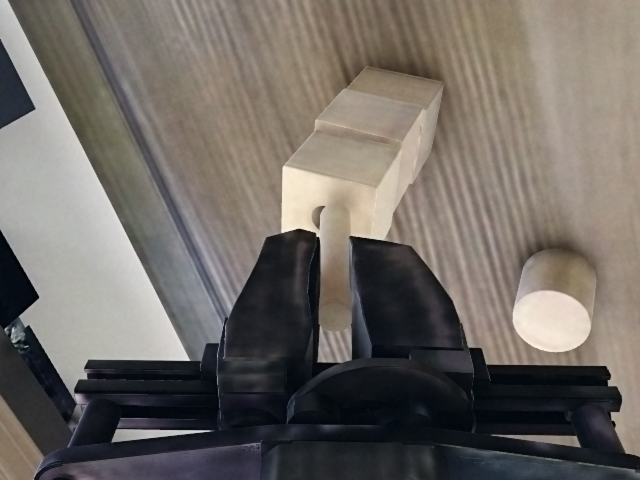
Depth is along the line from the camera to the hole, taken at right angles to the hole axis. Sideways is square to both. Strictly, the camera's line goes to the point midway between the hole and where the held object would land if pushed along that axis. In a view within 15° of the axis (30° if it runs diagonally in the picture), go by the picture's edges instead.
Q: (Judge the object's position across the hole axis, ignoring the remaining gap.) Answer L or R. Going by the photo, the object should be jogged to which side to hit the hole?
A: L

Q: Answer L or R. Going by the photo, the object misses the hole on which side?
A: R

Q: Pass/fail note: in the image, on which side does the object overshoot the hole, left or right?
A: Right

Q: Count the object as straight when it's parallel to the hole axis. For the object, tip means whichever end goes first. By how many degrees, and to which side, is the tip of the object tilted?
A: 16° to the left

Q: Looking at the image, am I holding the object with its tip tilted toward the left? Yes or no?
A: Yes

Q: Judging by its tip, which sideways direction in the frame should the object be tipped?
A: Right

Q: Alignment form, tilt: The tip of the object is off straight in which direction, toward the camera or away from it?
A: The tip is off straight by 12° away from the camera.

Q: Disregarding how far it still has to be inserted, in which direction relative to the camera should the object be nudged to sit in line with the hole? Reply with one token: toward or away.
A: away

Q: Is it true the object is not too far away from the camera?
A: Yes

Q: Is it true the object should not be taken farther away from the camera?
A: No
